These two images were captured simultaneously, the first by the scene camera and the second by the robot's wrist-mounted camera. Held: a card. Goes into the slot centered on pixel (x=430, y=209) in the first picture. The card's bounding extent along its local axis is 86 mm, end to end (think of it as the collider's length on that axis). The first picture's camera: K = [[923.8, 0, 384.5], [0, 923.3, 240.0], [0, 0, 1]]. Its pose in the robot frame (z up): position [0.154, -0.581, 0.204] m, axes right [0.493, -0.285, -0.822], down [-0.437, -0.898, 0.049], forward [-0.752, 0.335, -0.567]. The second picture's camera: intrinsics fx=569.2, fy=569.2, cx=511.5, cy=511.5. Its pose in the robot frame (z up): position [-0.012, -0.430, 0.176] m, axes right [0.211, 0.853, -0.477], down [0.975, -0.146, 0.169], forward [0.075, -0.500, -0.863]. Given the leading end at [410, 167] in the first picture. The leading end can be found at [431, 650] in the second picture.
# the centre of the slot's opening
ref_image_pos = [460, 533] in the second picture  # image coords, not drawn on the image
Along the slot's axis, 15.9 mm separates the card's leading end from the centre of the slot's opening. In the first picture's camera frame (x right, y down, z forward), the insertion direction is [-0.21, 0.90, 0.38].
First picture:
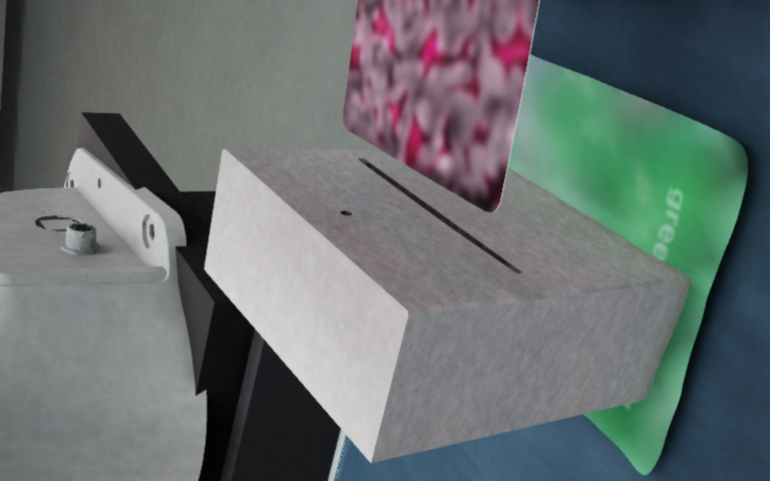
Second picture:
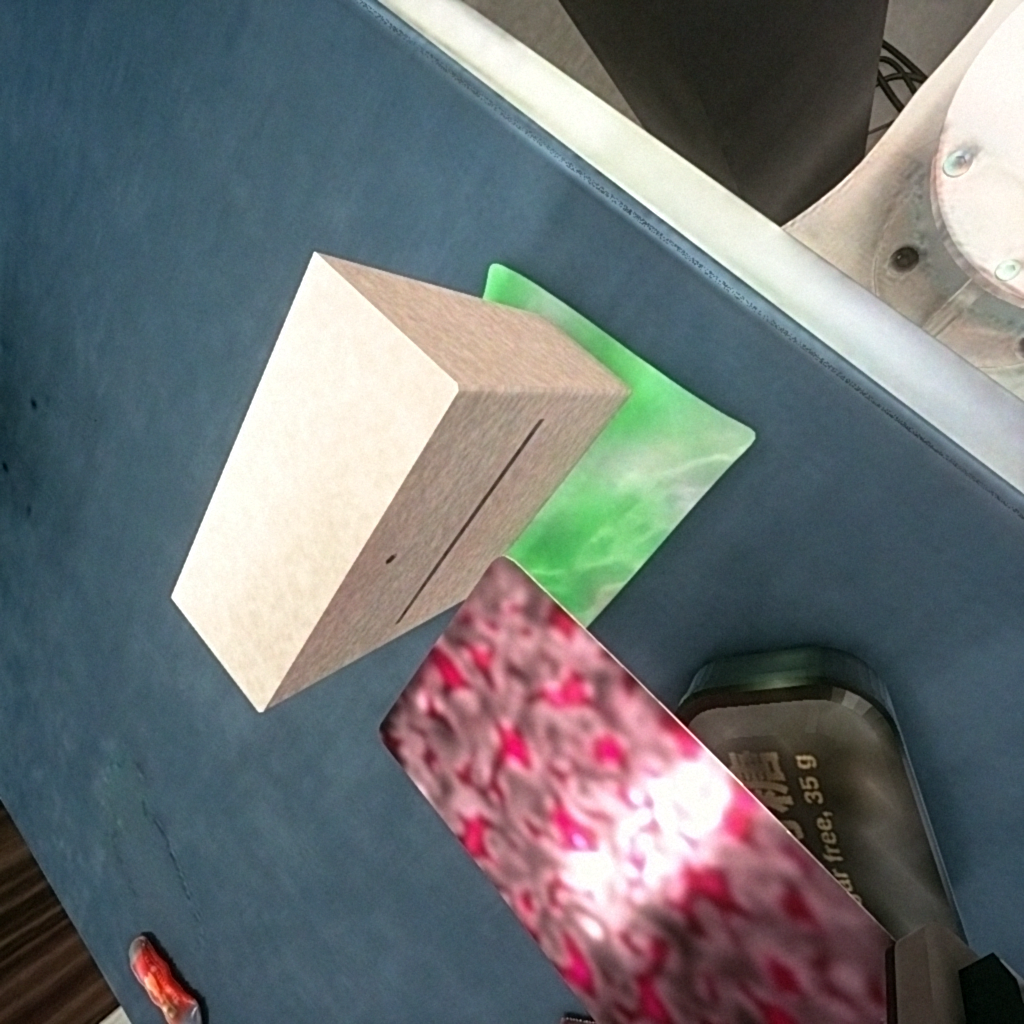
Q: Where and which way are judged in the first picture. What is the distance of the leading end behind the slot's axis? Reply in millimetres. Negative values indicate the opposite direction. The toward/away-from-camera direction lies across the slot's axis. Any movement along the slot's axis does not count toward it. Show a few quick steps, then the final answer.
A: The first picture: leading end at [410, 167], slot at [430, 209]
The second picture: leading end at [431, 650], slot at [460, 533]
Let g be the gap along the axis, d the offset away from the first picture's camera, and s the offset to the right in the first picture
s ≈ -6.5 mm
In the first picture it looks 7.5 mm out along the axis: 0.94 g + 0.34 d + 0.01 s = 7.5
In the second picture it looks -20.5 mm across the axis (right is positive): 0.99 d - 0.12 s = -20.5
Solving: g = 15.8 mm, d = -21.5 mm
Answer: -21.5
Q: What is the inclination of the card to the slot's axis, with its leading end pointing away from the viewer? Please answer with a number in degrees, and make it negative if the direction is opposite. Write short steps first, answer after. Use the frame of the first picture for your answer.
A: If it were straight, the card would be seen about 72° from end-on
It's seen about 72° from end-on
Its rear end leans 72 - 72 = 0°
Answer: 0
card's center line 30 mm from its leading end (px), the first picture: [430, 21]
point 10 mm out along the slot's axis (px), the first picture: [440, 170]
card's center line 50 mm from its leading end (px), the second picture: [617, 868]
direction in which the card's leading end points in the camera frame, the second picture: [-0.68, -0.65, 0.34]
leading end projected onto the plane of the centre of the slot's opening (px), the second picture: [380, 593]
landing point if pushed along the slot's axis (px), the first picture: [394, 236]
